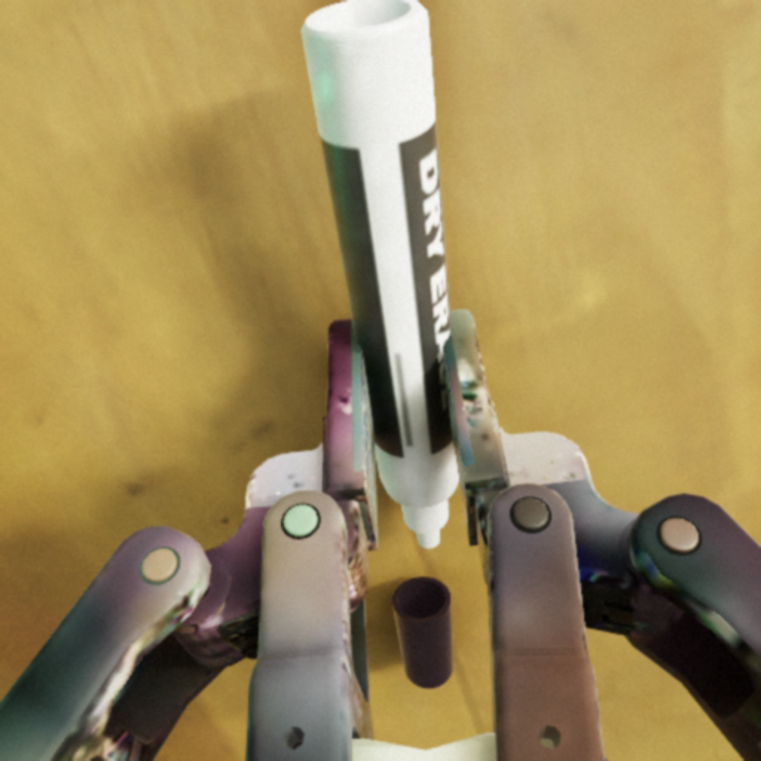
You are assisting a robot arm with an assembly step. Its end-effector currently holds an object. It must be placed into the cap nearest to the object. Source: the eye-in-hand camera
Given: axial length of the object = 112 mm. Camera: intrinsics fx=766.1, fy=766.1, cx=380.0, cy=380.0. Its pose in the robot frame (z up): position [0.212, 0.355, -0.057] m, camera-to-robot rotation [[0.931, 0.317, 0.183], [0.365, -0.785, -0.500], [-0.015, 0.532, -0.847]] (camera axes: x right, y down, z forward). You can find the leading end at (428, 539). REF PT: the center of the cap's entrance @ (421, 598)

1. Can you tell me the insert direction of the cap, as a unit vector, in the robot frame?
[0.46, -0.89, 0.00]
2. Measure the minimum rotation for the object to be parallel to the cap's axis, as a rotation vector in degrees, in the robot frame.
[-7, -4, -1]
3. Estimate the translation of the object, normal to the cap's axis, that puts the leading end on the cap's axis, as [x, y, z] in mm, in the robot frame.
[-2.9, -1.5, -2.0]
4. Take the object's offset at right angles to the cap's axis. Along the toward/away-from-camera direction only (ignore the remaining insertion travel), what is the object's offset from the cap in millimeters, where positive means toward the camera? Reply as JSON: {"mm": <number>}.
{"mm": 2.2}
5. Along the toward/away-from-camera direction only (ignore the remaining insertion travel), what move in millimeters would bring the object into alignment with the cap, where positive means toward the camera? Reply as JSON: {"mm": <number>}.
{"mm": -2.2}
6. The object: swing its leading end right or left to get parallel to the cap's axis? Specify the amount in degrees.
1° left
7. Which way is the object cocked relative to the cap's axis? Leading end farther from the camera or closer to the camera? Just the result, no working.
Farther
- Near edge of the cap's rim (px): (423, 617)
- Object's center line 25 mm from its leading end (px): (419, 463)
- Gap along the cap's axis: 21.3 mm
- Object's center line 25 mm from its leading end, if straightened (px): (420, 452)
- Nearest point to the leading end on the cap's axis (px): (414, 534)
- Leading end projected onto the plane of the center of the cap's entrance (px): (435, 604)
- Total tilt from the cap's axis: 8°
